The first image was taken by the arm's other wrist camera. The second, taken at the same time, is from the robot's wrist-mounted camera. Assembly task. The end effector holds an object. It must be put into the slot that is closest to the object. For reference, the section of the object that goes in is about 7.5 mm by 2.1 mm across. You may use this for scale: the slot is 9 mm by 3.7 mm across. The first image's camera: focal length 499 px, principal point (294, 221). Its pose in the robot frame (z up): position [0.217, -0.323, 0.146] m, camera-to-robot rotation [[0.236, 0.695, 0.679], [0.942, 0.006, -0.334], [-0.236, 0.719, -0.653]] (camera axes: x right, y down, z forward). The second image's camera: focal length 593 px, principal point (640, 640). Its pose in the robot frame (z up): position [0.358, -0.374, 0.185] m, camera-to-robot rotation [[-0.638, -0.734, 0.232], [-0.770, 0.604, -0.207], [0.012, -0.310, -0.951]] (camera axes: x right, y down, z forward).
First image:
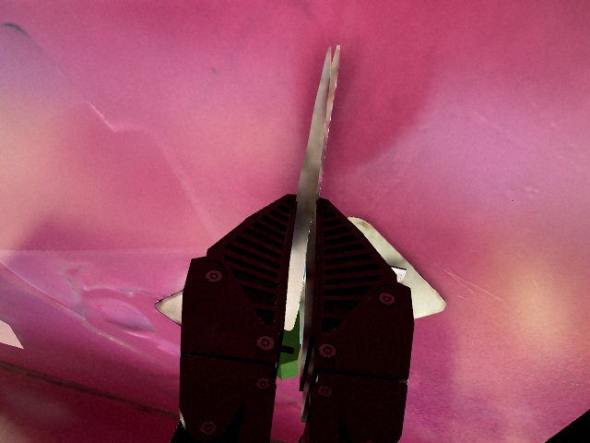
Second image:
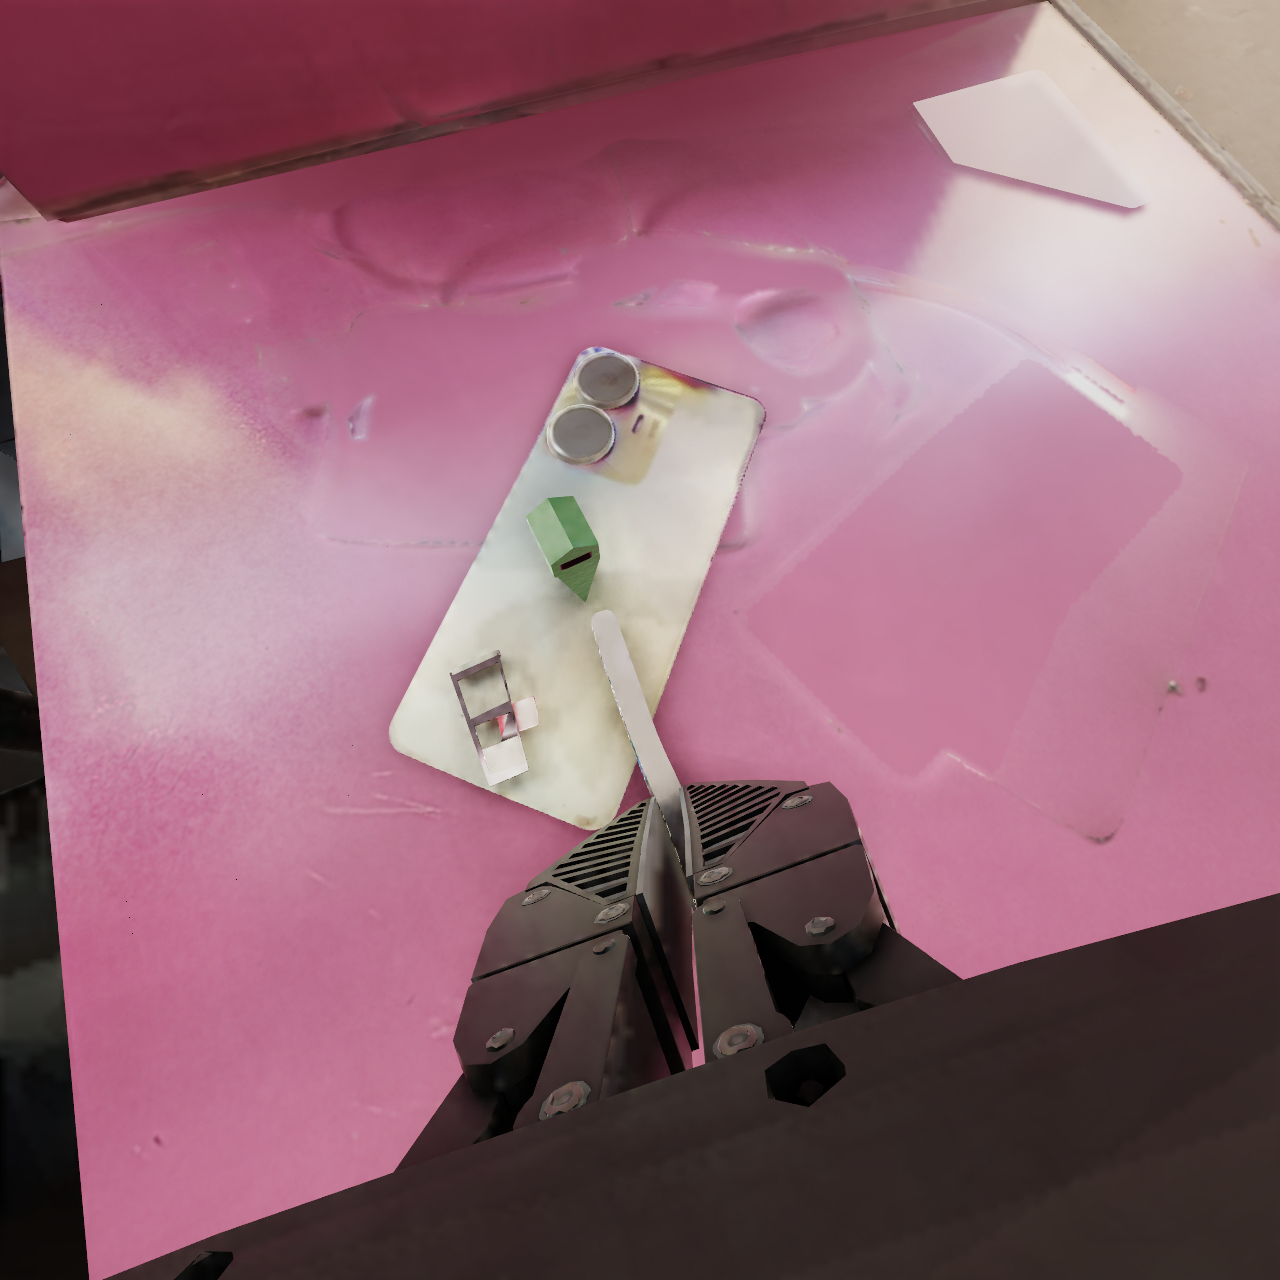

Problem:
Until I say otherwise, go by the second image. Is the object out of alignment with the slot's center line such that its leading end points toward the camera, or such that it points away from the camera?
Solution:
Toward
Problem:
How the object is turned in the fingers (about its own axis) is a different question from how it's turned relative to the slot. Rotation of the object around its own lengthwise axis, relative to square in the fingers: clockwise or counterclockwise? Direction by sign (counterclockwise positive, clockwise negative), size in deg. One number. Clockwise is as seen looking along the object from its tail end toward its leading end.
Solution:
-14
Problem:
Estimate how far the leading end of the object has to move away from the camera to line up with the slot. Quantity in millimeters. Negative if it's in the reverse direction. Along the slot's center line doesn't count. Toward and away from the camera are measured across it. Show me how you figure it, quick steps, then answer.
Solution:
The second image: leading end at (600, 612), slot at (576, 561)
The first image: leading end at (285, 327), slot at (284, 349)
Let g be the gap along the axis, d the offset away from the second image's camera, and s the offset to the right in the second image
s ≈ -0.5 mm
In the second image it looks 15.4 mm out along the axis: 0.9 g + 0.43 d = 15.4
In the first image it looks 9.5 mm out along the axis: 0.47 g + 0.86 d + 0.17 s = 9.5
Solving: g = 16.0 mm, d = 2.4 mm
Answer: -2.4
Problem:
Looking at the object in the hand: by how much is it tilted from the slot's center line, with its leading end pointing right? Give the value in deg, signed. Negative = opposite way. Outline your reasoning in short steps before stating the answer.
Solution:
Leading end at (600, 612)
50 mm back along its center line: (663, 786)
If it were straight, that would be at (685, 776)
The difference has a component of 24.4 px left
At about 3.88 px/mm, that's 24.4 / 3.88 = 6.3 mm
Its tail end leans asin(6.3 / 50) = 7° that way, so its leading end points right
Answer: 7
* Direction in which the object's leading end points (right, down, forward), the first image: [-0.12, 0.73, 0.68]
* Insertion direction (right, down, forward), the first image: [0.02, 0.68, 0.74]
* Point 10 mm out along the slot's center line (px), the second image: (591, 590)
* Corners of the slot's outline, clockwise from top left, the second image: (560, 565), (590, 551), (591, 557), (562, 570)
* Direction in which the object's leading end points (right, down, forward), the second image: [-0.34, -0.92, 0.18]
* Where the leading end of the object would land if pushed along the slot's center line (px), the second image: (576, 565)
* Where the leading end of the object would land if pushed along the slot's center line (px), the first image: (286, 344)
